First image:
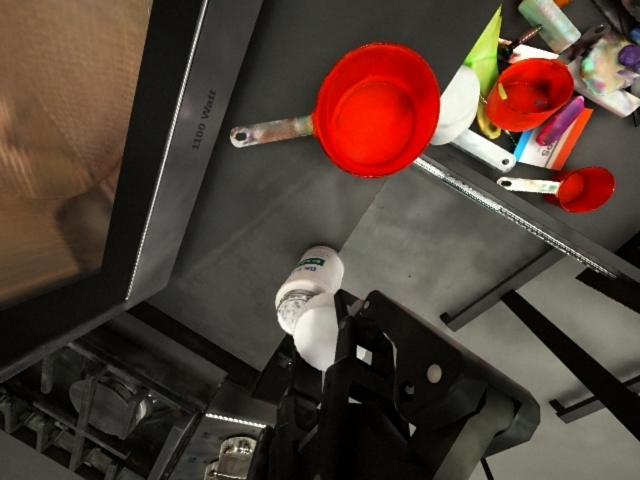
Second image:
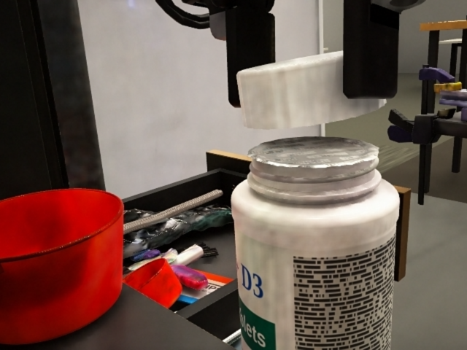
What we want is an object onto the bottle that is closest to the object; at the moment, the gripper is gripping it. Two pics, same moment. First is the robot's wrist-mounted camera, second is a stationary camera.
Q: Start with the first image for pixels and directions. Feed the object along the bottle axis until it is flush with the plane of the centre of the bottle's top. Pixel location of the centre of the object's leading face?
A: [334, 319]

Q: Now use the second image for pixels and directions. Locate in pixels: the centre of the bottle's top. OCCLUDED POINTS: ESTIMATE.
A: [312, 148]

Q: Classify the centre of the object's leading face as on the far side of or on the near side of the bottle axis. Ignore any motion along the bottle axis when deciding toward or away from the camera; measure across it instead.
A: Far side

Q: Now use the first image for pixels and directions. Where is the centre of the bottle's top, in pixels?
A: [300, 318]

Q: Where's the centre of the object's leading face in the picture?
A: [332, 324]

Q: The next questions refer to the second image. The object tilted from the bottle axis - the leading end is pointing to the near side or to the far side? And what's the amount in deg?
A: Near side, 1.0°

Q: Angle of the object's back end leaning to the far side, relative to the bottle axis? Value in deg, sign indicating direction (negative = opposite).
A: +1.0

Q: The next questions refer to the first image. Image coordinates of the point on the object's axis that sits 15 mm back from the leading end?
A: [329, 336]

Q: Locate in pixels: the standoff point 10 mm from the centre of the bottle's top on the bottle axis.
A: [296, 326]

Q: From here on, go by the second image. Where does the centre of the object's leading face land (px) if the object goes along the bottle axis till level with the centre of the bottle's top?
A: [312, 130]

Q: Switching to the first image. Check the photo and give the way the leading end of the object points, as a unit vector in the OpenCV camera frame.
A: [0.19, -0.18, 0.97]

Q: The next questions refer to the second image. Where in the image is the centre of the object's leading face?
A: [312, 113]

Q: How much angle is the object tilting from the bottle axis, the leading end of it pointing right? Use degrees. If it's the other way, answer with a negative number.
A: +7.0

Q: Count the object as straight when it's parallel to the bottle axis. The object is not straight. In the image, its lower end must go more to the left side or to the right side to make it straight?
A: left

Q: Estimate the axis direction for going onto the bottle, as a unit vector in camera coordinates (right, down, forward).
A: [0.06, 0.95, 0.29]

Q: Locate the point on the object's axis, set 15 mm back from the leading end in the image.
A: [306, 71]
